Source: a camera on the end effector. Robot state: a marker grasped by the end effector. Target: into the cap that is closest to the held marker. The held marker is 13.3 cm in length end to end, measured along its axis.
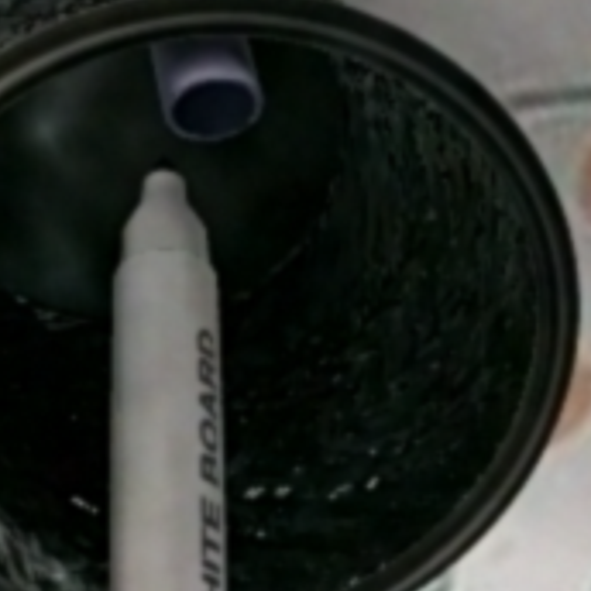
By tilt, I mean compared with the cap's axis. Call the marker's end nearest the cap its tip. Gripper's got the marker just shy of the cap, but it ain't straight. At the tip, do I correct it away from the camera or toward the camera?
Toward
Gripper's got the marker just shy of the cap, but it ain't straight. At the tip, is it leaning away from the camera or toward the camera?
Away
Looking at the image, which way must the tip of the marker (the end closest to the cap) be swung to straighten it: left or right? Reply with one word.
left
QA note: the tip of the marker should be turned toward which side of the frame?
Left
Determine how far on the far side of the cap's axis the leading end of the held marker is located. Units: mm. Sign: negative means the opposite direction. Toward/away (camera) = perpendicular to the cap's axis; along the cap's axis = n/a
+6.2
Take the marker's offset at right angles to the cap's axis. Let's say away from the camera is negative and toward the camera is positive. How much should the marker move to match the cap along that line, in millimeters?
+6.2 mm
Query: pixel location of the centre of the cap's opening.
(214, 109)
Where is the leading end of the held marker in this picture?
(163, 157)
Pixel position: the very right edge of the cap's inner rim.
(256, 102)
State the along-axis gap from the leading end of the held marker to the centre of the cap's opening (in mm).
3.1 mm
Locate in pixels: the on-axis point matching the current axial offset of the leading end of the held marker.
(217, 123)
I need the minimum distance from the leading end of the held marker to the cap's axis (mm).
11.4 mm
